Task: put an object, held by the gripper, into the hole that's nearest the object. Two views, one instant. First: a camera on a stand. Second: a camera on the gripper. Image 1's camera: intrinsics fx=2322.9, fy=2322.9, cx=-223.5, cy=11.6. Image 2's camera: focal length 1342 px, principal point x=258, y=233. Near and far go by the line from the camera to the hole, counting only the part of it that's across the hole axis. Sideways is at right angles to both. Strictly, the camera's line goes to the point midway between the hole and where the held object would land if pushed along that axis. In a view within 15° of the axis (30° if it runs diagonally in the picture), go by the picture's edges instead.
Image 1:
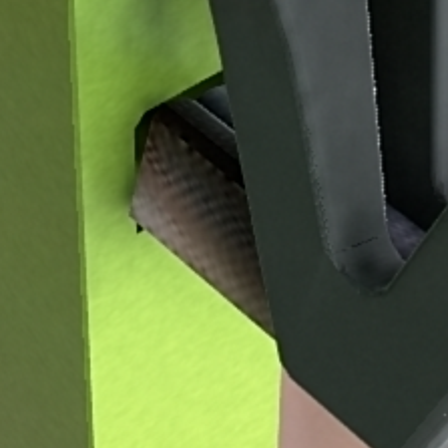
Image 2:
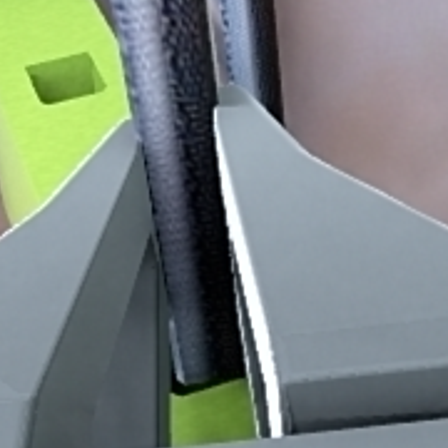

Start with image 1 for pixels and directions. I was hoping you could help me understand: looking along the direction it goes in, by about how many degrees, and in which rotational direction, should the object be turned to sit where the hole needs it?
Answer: 16.5° counterclockwise
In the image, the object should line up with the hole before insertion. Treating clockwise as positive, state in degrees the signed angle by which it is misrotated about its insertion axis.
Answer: +16.5°
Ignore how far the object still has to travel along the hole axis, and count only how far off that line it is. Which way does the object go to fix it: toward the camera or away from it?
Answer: Away from the camera, 2.3 mm.
